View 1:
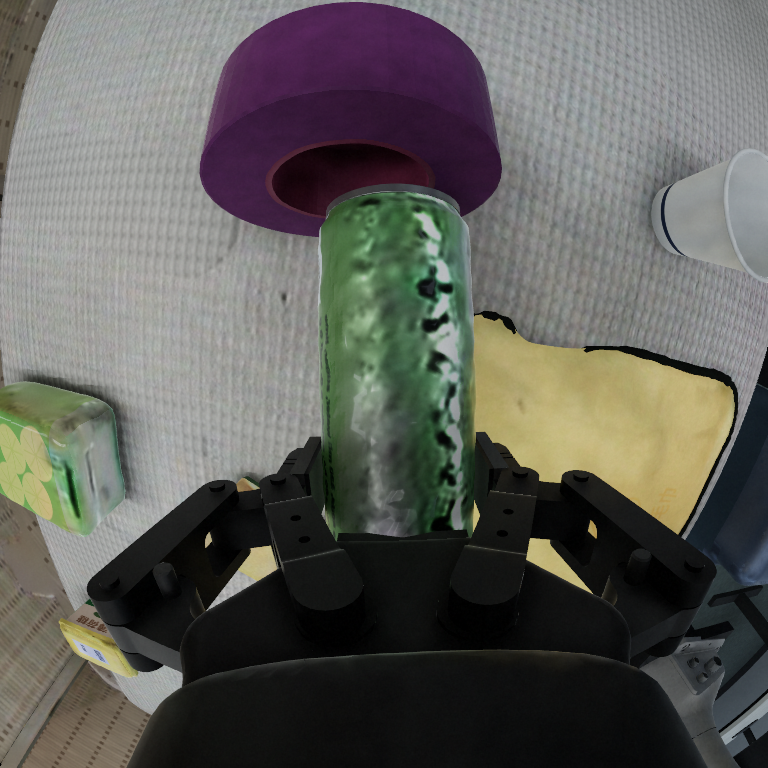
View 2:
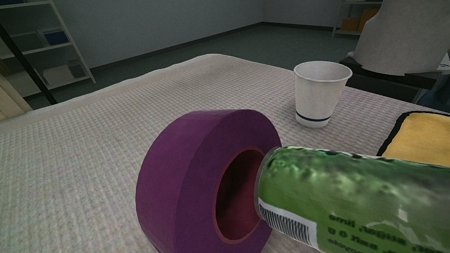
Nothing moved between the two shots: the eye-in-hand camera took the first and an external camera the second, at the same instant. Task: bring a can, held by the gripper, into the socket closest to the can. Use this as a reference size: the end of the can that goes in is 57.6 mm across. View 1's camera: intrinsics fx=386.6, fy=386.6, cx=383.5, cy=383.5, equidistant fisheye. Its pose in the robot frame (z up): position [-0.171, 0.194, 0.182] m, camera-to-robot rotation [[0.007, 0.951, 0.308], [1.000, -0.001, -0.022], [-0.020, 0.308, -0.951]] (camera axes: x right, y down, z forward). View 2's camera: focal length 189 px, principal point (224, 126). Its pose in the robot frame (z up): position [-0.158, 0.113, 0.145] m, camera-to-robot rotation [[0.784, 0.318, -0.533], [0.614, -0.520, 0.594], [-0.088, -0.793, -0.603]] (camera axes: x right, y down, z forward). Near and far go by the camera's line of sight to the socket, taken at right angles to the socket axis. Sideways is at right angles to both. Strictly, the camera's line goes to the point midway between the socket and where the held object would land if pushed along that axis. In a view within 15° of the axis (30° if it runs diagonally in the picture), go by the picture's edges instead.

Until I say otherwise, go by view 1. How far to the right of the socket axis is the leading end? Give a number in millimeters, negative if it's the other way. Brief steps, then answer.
Leading end at (392, 213), socket at (350, 186)
Gap along the axis ≈ 12.4 mm
Pushed straight in, it lands at (392, 186)
Its miss has a component of 41.9 px to the right
Scale that way ≈ 2.52 px/mm
Offset = 41.9 / 2.52 = 16.6 mm
Answer: +16.6

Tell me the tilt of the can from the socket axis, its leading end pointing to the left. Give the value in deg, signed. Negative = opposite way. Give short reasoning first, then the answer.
Leading end at (392, 213)
50 mm back along its center line: (396, 340)
If it were straight, that would be at (395, 339)
The difference has a component of 0.6 px to the right
At about 2.73 px/mm, that's 0.6 / 2.73 = 0.2 mm
Its back end leans asin(0.2 / 50) = 0° that way
Answer: 0

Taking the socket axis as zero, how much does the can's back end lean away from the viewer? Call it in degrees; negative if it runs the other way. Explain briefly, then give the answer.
If it were straight, the can would be seen about 65° from end-on
It's seen about 66° from end-on
Its back end leans 66 - 65 = 1° away from the viewer, so its leading end points toward the viewer
Answer: +1
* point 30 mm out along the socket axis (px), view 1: (349, 255)
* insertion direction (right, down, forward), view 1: [-0.02, -1.00, 0.00]
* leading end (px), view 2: (273, 182)
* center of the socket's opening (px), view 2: (247, 193)
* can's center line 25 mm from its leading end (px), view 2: (310, 193)
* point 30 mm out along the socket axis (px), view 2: (287, 208)
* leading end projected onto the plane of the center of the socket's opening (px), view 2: (259, 178)

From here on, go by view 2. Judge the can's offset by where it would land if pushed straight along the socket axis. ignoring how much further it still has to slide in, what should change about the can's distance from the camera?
make it closer

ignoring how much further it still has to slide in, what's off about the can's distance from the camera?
it's too far
